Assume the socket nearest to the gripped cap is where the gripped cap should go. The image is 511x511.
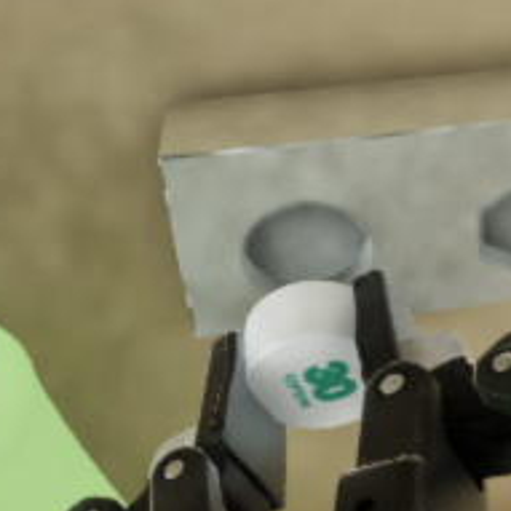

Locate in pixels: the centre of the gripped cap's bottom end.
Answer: (314, 331)

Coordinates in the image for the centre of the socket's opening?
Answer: (306, 256)

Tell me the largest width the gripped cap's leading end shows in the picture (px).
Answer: 138

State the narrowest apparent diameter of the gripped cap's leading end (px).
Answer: 98

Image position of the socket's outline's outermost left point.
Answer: (240, 263)

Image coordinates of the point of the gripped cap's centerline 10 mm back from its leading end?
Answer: (317, 364)

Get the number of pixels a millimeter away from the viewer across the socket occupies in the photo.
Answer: 3.4

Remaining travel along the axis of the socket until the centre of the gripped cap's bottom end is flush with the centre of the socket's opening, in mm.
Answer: 22 mm

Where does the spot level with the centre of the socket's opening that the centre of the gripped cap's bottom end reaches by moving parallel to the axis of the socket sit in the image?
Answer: (306, 269)

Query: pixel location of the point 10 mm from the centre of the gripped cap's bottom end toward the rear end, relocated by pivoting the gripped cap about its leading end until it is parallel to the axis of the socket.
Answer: (318, 363)

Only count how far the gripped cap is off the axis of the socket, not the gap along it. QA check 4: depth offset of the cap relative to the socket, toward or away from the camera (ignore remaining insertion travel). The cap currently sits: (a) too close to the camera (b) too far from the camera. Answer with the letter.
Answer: b
